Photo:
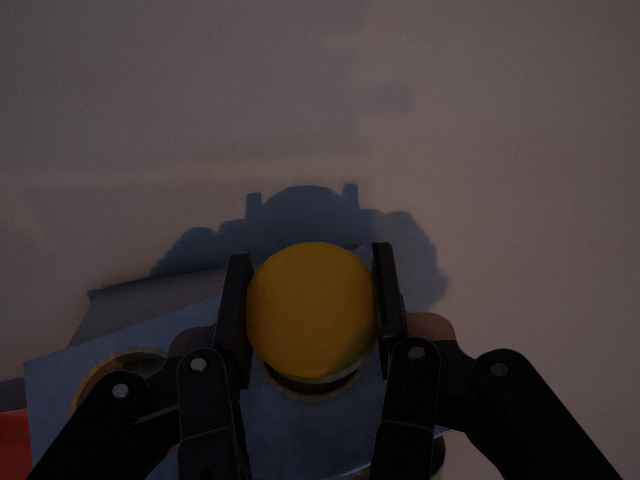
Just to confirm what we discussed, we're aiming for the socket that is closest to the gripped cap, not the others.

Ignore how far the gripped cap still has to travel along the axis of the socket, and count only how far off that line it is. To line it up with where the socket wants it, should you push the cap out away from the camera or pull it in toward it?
Push out

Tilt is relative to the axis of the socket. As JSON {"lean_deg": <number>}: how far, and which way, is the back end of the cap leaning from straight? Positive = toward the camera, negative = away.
{"lean_deg": 5}

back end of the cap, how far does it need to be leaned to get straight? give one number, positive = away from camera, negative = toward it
+5°

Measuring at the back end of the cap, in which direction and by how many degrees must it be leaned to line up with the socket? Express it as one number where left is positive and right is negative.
-4°

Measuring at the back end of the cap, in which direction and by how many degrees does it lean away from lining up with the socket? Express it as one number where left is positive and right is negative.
+4°

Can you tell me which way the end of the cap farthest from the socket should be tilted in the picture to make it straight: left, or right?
Right

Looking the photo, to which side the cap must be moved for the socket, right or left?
Left

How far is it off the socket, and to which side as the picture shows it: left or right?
1.7 mm to the right
